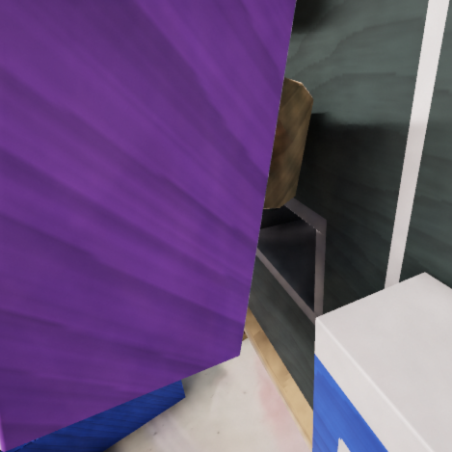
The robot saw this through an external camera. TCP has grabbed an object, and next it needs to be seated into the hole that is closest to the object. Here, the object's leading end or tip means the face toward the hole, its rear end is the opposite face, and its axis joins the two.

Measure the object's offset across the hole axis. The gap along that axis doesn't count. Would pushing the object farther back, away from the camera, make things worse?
No
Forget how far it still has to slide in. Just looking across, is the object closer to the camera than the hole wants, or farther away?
closer
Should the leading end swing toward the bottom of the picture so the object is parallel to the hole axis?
No
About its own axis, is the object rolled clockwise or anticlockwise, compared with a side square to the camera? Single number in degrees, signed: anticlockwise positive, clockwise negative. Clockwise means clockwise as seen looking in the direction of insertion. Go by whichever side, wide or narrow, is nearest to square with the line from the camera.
-4.5
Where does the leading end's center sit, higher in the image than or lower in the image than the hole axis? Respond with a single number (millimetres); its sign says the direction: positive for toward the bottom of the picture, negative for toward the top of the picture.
-23.1
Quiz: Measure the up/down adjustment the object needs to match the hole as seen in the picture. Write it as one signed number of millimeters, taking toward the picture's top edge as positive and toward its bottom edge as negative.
-23.1 mm
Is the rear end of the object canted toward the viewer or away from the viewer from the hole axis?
Toward
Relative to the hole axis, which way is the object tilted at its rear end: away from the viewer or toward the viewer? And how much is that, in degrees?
Toward, 15.2 degrees
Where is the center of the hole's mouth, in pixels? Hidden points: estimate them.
(271, 232)
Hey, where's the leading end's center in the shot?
(242, 131)
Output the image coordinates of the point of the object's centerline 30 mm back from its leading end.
(43, 101)
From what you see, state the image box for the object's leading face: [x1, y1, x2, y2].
[197, 80, 318, 201]
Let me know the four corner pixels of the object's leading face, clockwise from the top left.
(203, 80), (318, 95), (297, 201), (197, 152)
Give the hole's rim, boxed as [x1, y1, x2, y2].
[240, 173, 314, 309]
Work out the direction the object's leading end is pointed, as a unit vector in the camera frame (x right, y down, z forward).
[0.73, -0.09, 0.68]
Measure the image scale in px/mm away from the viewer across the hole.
1.5
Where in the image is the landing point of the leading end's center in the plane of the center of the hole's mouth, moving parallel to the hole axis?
(278, 127)
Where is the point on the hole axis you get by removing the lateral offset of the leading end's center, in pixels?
(243, 239)
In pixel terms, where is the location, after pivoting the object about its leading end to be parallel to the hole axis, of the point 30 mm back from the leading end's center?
(55, 148)
